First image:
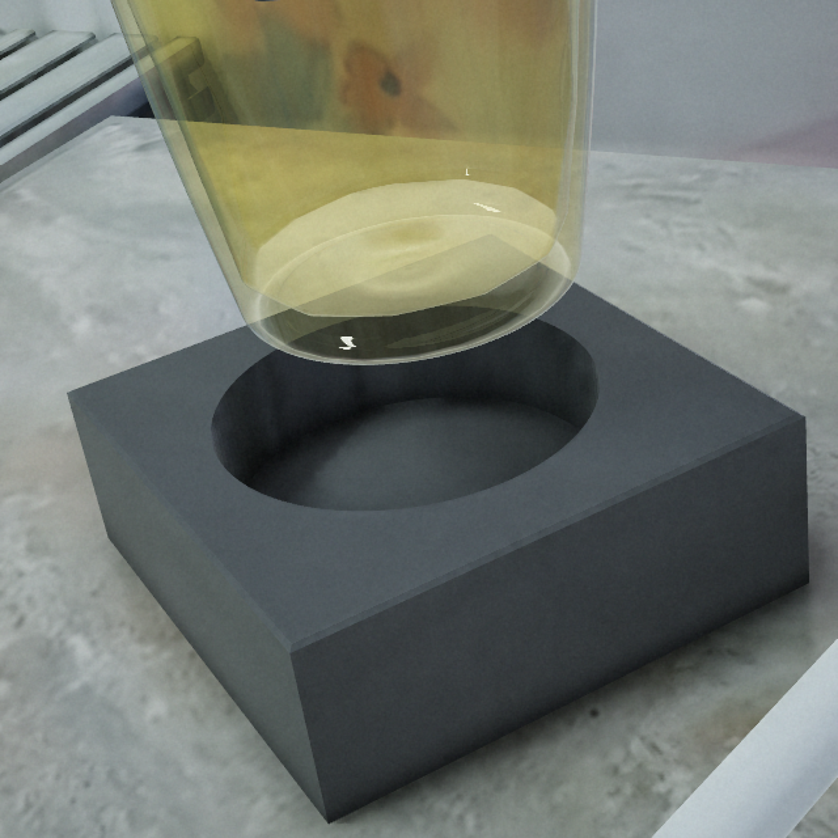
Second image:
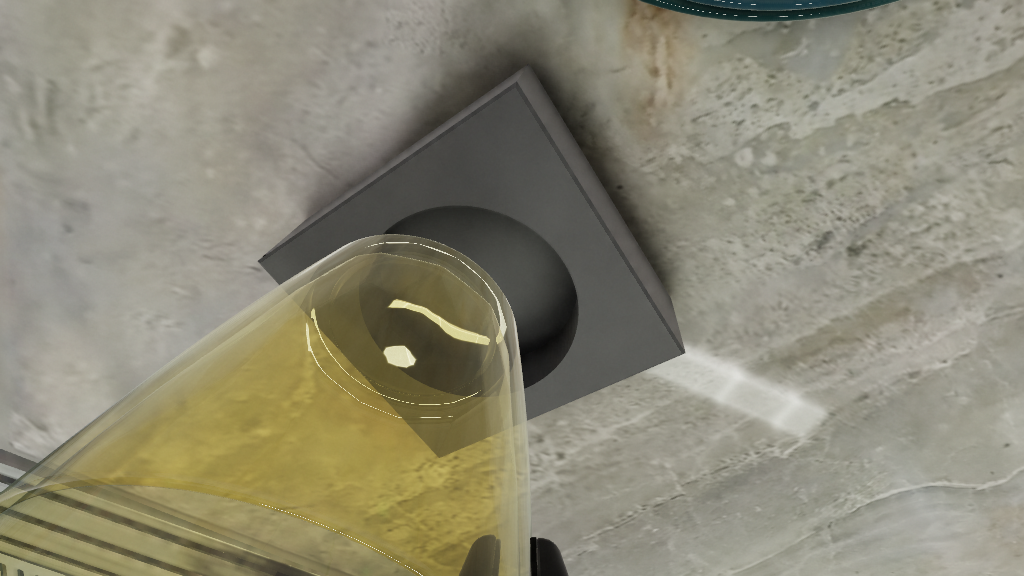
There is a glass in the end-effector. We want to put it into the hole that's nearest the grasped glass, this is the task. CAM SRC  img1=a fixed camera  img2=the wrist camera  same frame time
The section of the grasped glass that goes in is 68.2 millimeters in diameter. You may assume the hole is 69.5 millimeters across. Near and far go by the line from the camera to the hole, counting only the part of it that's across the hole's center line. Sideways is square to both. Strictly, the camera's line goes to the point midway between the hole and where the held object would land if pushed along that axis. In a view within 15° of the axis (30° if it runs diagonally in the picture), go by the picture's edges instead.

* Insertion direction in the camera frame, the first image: [0.14, 0.85, 0.51]
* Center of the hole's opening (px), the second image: x=466, y=310
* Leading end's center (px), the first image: x=410, y=283
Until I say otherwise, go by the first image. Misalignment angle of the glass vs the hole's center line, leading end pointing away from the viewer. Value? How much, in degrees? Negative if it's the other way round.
0
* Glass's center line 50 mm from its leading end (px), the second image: x=348, y=462
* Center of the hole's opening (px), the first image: x=403, y=398
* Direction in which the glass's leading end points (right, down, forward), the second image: [0.11, -0.49, 0.86]
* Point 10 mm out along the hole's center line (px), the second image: x=460, y=327
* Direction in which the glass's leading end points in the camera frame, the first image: [0.15, 0.84, 0.51]
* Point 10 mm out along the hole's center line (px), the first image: x=395, y=349
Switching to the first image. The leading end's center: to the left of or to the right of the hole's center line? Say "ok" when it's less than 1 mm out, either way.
Right
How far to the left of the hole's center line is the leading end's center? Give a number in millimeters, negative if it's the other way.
-4.5
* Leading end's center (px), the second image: x=411, y=329
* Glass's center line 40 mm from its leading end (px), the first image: x=374, y=70
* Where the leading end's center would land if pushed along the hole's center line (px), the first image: x=423, y=361
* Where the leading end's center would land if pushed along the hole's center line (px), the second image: x=425, y=301
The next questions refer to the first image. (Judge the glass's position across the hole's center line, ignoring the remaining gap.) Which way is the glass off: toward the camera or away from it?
Away from the camera, 12.4 mm.
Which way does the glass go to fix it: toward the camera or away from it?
Toward the camera, 12.4 mm.
